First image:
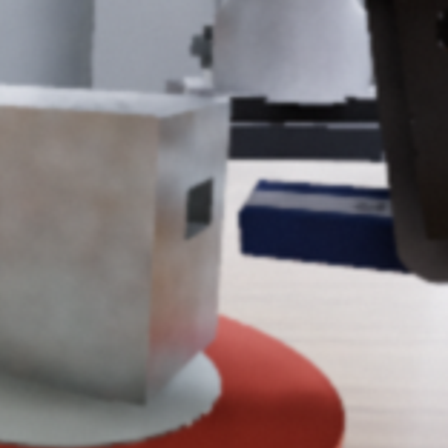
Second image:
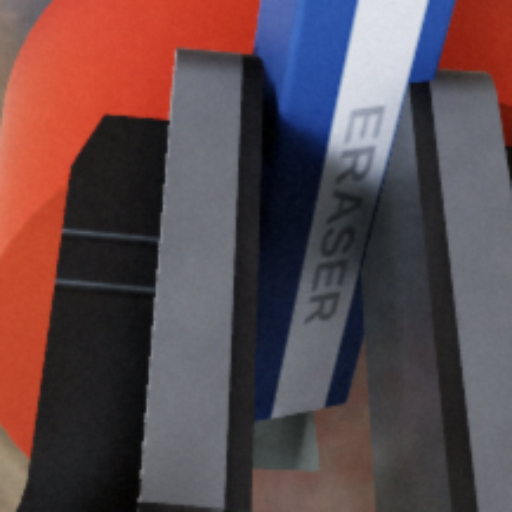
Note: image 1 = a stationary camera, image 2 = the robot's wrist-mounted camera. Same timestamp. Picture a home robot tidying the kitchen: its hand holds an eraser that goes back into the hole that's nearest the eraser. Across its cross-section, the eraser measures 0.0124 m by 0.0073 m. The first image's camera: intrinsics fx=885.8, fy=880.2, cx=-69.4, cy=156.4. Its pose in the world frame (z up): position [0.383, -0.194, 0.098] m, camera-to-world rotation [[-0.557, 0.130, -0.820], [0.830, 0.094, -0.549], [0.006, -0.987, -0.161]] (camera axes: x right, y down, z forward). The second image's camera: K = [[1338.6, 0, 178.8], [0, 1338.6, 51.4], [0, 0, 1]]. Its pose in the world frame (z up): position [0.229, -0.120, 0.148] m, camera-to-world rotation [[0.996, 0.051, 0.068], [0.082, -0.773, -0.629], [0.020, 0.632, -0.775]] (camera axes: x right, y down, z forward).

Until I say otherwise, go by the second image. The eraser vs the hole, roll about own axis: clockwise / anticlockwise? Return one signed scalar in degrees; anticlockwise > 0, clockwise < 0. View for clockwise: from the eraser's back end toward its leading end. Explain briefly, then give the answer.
Across its leading end, its midline runs from x=214, y=397 to x=335, y=374
Matched to the hole, that would run from x=212, y=383 to x=339, y=388
So it's rolled about 15° anticlockwise
Answer: 15
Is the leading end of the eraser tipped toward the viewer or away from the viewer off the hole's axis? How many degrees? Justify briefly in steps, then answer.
Leading end at x=275, y=386
30 mm back along its center line: x=320, y=172
If it were straight, that would be at x=322, y=163
The difference has a component of 9.5 px toward the viewer
At about 8.25 px/mm, that's 9.5 / 8.25 = 1.2 mm
Its back end leans asin(1.2 / 30) = 2° that way, so its leading end points away from the viewer
Answer: away, 2°
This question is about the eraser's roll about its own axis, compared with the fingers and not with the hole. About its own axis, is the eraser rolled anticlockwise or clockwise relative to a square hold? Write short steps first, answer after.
Across its leading end, its midline runs from x=214, y=397 to x=335, y=374
Square in the fingers, that would run from x=212, y=381 to x=339, y=390
So it's rolled about 17° anticlockwise
Answer: anticlockwise
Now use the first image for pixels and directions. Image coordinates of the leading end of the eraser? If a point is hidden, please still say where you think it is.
x=248, y=216
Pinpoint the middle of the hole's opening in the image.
x=199, y=208
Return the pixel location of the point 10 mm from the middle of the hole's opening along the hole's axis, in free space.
x=266, y=216
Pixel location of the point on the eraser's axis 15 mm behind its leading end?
x=358, y=226
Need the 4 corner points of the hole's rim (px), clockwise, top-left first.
x=187, y=189, x=213, y=176, x=211, y=225, x=184, y=242
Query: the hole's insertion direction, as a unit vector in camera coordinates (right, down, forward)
[-0.83, -0.09, 0.55]
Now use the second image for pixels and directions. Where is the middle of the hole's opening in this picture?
x=250, y=433
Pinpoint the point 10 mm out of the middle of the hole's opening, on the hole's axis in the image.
x=262, y=371
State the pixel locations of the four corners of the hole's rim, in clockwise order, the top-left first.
x=184, y=396, x=312, y=401, x=320, y=471, x=185, y=466
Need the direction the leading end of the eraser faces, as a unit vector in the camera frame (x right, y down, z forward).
[-0.07, 0.75, 0.66]
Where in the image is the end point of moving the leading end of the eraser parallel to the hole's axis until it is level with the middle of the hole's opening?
x=265, y=434
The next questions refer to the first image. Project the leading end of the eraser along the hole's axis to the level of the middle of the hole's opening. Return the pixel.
x=196, y=209
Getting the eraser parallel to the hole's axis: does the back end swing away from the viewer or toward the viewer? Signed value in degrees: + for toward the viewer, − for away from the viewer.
0
